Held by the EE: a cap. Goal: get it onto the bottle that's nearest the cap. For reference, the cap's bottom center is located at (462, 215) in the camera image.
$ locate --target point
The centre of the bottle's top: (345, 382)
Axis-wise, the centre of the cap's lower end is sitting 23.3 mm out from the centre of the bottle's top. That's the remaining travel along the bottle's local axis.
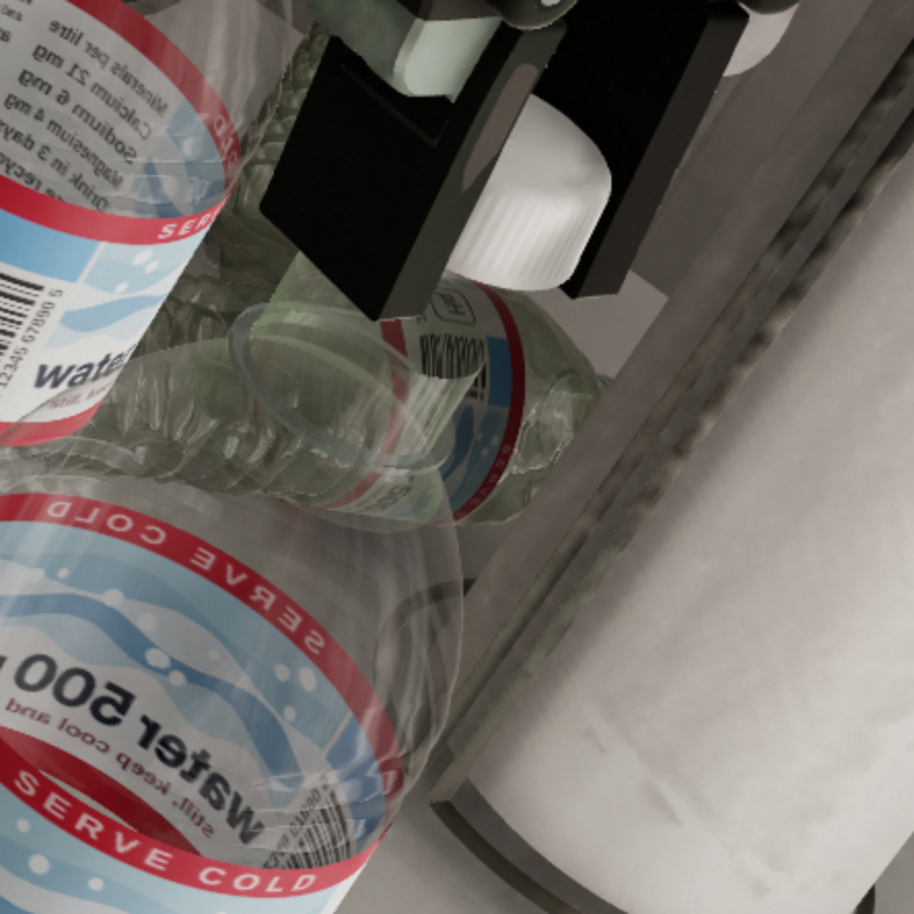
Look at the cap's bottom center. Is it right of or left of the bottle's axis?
Right
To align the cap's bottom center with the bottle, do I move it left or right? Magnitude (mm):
Left, 1.2 mm
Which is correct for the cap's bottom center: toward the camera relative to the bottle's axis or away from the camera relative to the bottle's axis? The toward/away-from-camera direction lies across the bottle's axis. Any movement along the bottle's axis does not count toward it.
Away
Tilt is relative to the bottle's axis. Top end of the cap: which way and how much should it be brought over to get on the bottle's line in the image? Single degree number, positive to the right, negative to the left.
5°
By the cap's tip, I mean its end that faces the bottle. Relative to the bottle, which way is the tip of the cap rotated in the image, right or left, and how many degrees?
Right, 5 degrees
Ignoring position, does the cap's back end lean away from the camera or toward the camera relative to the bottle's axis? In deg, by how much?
Away, 1°
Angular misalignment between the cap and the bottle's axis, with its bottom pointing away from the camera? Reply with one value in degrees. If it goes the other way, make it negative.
-1
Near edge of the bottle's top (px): (312, 434)
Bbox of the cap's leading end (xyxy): [348, 142, 575, 290]
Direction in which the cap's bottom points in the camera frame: [-0.39, 0.78, 0.49]
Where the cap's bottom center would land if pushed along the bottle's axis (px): (362, 374)
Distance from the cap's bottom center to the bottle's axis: 3.8 mm
